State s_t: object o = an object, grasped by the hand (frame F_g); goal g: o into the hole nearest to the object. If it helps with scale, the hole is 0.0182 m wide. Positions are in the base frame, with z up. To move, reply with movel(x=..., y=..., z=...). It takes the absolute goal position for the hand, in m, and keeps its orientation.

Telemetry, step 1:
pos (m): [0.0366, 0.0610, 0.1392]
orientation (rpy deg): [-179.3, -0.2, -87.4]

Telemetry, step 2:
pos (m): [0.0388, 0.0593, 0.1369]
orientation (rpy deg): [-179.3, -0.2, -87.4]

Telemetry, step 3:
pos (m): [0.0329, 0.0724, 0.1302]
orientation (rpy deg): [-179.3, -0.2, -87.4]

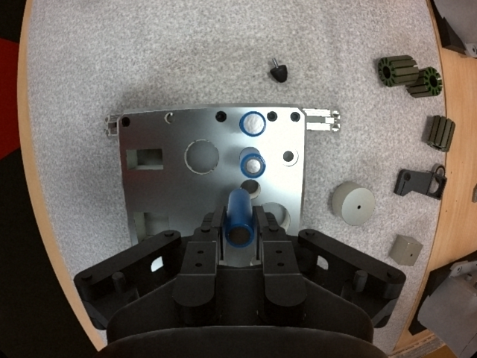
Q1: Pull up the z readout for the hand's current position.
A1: 0.1302 m
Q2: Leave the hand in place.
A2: movel(x=0.0329, y=0.0724, z=0.1302)
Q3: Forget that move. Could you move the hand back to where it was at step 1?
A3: movel(x=0.0366, y=0.0610, z=0.1392)
